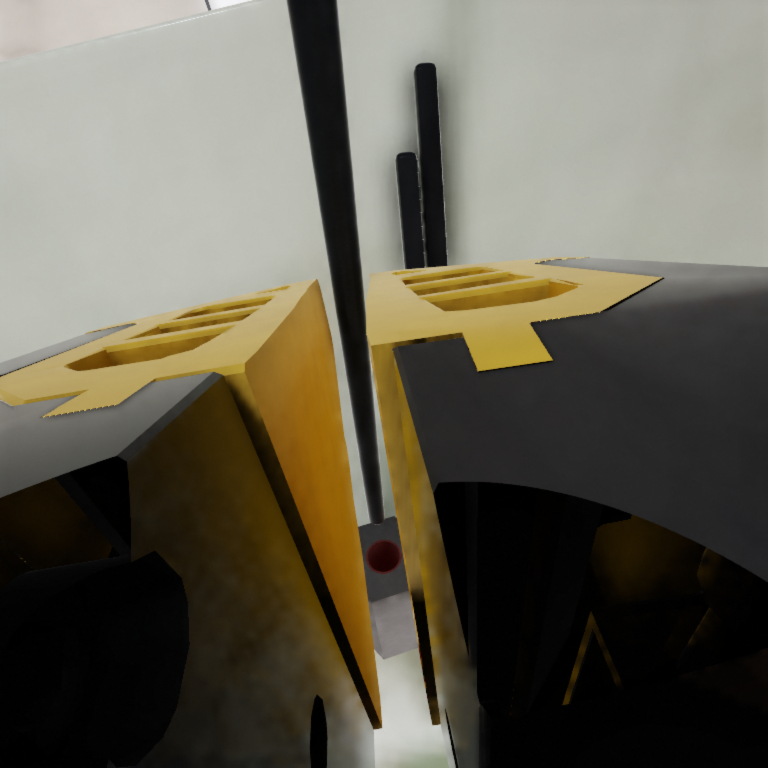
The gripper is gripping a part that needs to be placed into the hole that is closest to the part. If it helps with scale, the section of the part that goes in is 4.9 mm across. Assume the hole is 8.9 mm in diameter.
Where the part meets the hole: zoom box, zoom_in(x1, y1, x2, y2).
zoom_in(300, 450, 450, 600)
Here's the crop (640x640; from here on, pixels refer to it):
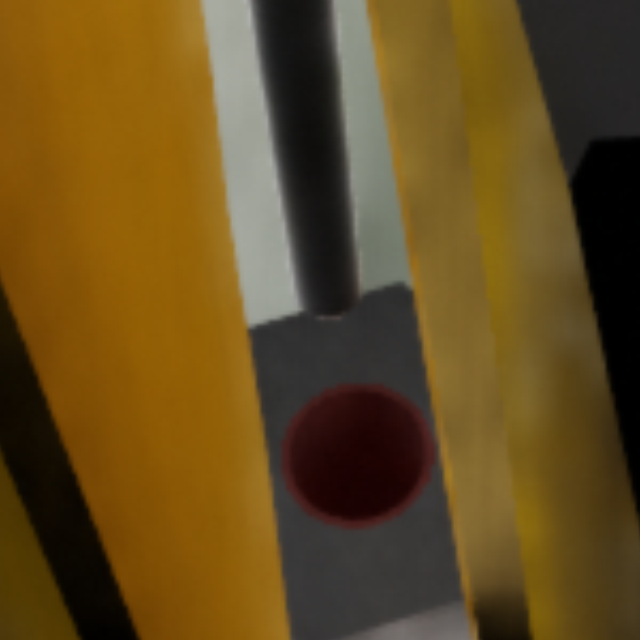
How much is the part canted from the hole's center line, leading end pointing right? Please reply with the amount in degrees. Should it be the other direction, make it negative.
-1
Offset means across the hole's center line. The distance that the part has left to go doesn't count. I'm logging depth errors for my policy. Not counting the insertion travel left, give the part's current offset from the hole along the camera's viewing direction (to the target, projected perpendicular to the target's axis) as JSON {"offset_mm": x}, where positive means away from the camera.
{"offset_mm": 5.1}
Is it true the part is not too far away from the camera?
No
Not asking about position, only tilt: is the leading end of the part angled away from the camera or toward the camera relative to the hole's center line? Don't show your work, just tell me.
toward
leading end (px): (329, 300)
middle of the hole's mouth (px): (357, 453)
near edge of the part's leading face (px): (333, 329)
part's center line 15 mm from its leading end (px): (309, 144)
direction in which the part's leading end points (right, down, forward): [0.07, 0.79, 0.61]
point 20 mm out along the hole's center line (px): (331, 285)
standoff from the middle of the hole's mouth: 10.2 mm
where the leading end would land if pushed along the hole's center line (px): (342, 382)
